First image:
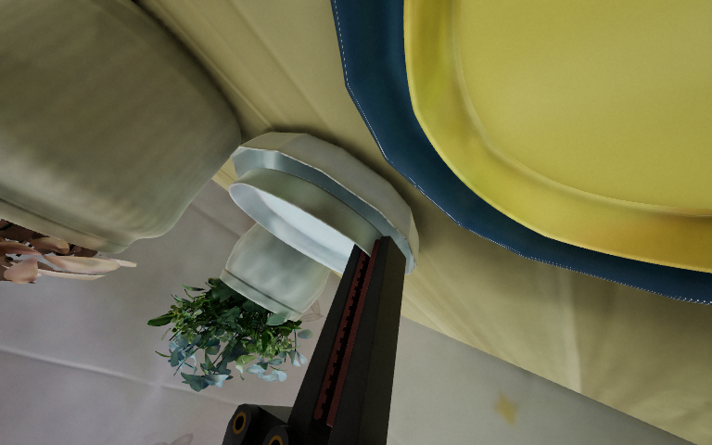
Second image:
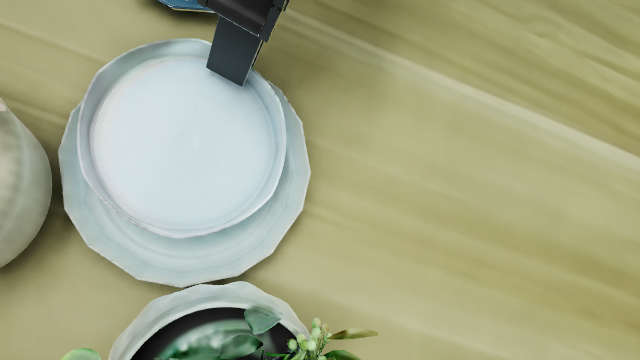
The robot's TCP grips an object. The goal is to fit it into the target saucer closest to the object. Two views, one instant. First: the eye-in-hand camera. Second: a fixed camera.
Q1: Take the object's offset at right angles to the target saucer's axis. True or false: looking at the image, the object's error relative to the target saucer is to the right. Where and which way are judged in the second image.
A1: False
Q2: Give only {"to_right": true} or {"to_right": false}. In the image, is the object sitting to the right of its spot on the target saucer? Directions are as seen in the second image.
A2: {"to_right": false}
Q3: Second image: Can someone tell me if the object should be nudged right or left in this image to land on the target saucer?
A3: It should be nudged right.
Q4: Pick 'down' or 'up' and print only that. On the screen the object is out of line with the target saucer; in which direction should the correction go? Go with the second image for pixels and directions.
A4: down
